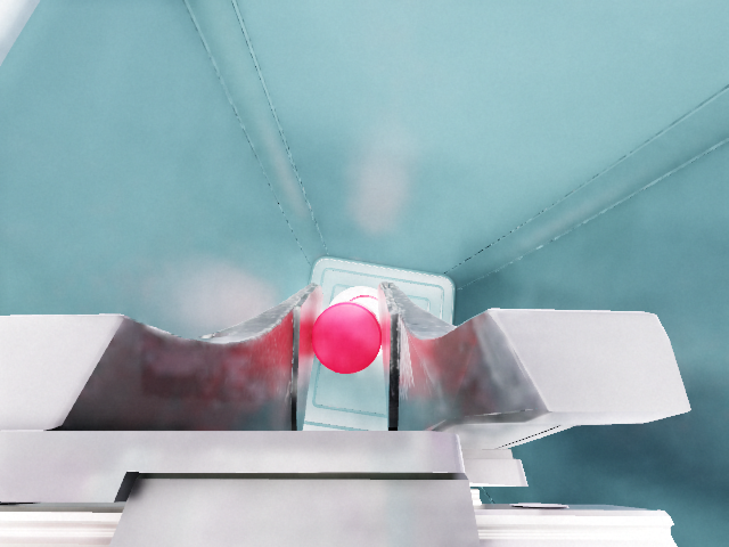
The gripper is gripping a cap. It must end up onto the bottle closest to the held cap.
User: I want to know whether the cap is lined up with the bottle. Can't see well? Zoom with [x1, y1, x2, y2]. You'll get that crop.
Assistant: [270, 260, 410, 400]
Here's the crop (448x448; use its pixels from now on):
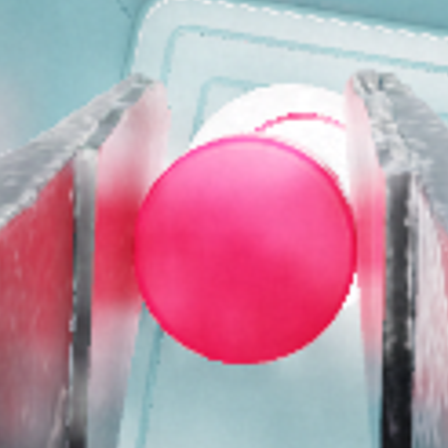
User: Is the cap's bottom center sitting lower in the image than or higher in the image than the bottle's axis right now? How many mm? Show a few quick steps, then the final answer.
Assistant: Bottom at (252, 236), bottle at (306, 184)
Gap along the axis ≈ 34.9 mm
Pushed straight on, it lands at (252, 237)
Its miss has a component of 53.4 px toward the bottom of the picture
Scale that way ≈ 5.35 px/mm
Offset = 53.4 / 5.35 = 10.0 mm
So: 10.0 mm lower
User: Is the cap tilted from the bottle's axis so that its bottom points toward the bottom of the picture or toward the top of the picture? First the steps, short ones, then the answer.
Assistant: Bottom at (252, 236)
10 mm back along its center line: (245, 246)
If it were straight, that would be at (251, 236)
The difference has a component of 10.7 px toward the bottom of the picture
At about 7.36 px/mm, that's 10.7 / 7.36 = 1.5 mm
Its back end leans asin(1.5 / 10) = 9° that way, so its bottom points toward the top of the picture
So: up
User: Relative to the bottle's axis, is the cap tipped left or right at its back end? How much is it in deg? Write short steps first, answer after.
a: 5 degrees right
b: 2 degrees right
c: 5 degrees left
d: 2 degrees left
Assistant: Bottom at (252, 236)
10 mm back along its center line: (245, 246)
If it were straight, that would be at (251, 236)
The difference has a component of 6.0 px left
At about 7.19 px/mm, that's 6.0 / 7.19 = 0.8 mm
Its back end leans asin(0.8 / 10) = 5° that way, so its bottom points right
So: c
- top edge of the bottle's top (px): (306, 119)
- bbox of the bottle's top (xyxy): [242, 120, 370, 250]
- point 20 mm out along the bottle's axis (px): (313, 176)
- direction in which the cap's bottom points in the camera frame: [0.03, 0.07, 1.00]
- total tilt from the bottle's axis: 10 degrees
